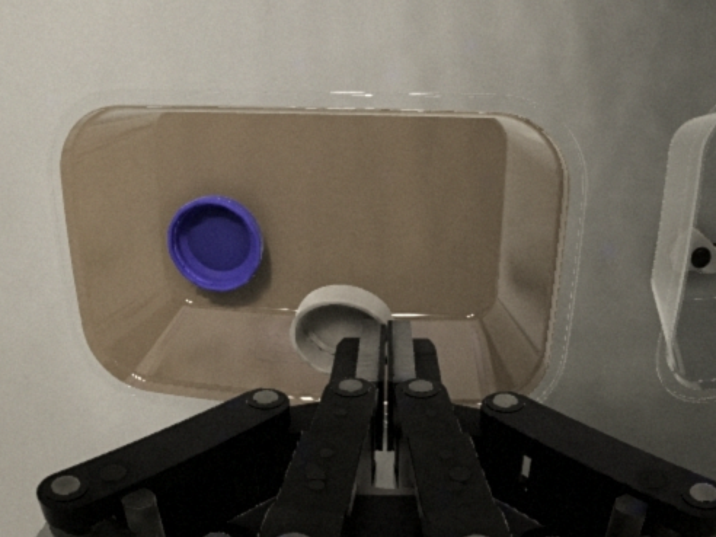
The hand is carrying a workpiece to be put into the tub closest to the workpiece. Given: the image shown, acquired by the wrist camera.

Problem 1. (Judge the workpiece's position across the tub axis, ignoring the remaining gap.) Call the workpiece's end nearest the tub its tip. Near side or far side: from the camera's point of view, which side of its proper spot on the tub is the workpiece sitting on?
Far side

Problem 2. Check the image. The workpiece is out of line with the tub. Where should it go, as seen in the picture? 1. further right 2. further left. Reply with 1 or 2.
2

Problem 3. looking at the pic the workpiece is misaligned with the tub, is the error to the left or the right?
to the right

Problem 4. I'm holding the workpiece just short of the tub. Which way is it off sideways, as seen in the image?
Right.

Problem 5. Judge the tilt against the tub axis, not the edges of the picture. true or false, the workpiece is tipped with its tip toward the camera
true
